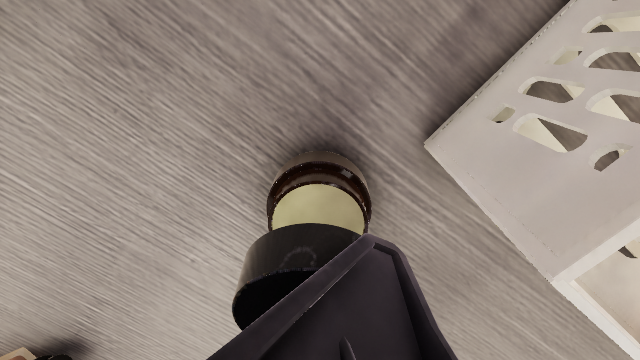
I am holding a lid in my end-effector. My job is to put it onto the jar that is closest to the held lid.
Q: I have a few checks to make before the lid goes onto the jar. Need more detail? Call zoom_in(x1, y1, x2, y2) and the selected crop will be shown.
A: zoom_in(150, 90, 420, 360)
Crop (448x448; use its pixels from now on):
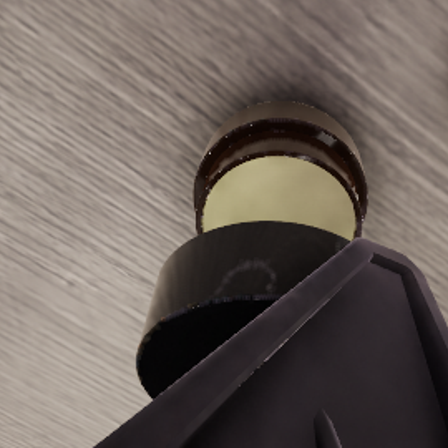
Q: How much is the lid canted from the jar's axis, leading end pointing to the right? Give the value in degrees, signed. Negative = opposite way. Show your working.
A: Leading end at [274, 303]
10 mm back along its center line: [270, 351]
If it were straight, that would be at [271, 340]
The difference has a component of 0.1 px to the left
At about 5.71 px/mm, that's 0.1 / 5.71 = 0.0 mm
Its rear end leans asin(0.0 / 10) = 0° that way
Answer: 0
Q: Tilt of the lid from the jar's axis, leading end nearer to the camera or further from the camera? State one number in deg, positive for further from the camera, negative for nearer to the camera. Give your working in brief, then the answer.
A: If it were straight, the lid would be seen about 38° from end-on
It's seen about 54° from end-on
Its rear end leans 54 - 38 = 16° further from the camera, so its leading end points nearer to the camera
Answer: -16
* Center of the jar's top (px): [278, 227]
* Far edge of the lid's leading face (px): [270, 367]
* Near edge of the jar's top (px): [283, 149]
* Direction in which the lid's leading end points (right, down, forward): [0.04, -0.61, 0.79]
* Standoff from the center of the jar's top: 28.1 mm
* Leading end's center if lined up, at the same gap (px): [274, 303]
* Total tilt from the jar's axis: 15°
